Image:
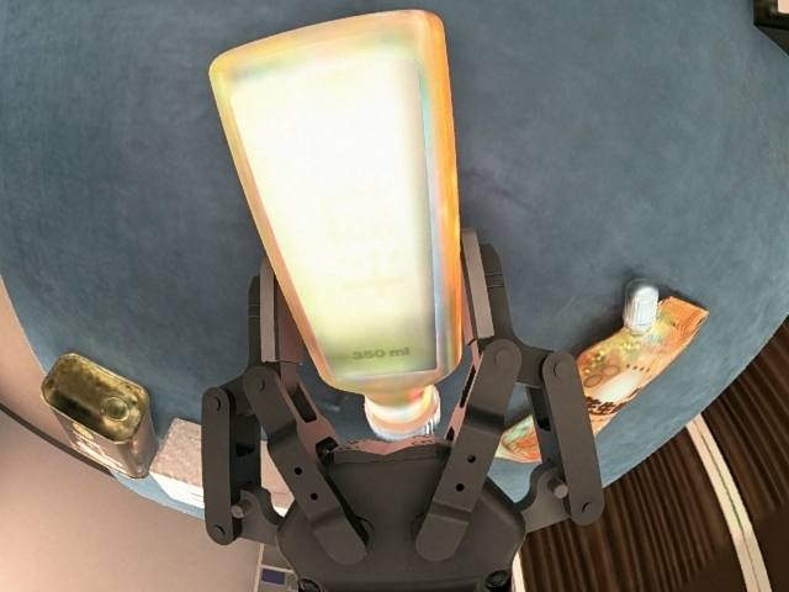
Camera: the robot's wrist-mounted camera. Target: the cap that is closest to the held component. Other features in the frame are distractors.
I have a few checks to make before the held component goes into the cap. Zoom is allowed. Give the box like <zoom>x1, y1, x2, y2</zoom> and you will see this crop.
<zoom>260, 210, 570, 520</zoom>
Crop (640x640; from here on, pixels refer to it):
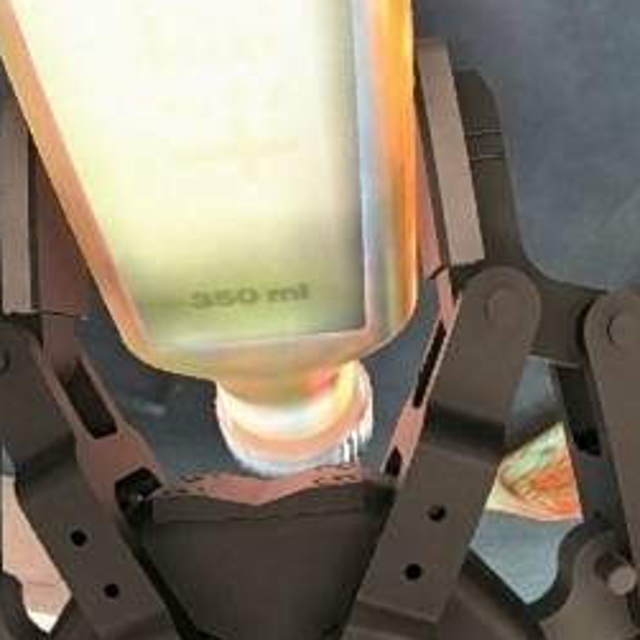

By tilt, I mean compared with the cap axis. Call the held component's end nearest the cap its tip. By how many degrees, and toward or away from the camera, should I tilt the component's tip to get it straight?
3 degrees, toward the camera.

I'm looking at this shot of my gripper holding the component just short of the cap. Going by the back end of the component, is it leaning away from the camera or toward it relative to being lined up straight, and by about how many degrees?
Toward the camera, 3°

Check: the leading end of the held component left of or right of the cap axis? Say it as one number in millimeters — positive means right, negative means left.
-0.4

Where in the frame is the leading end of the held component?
(288, 384)

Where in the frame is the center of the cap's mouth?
(292, 394)

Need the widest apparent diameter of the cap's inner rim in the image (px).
144 px

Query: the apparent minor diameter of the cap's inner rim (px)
113 px

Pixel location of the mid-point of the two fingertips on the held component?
(224, 93)

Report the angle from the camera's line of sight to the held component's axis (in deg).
34°

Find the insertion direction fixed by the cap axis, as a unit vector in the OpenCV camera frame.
[0.13, 0.79, 0.60]

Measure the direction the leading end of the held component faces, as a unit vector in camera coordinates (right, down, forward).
[0.13, 0.76, 0.63]

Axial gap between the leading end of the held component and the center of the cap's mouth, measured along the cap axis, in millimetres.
4.3 mm

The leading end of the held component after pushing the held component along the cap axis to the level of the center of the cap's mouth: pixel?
(290, 394)

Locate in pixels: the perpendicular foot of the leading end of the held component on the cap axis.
(290, 384)
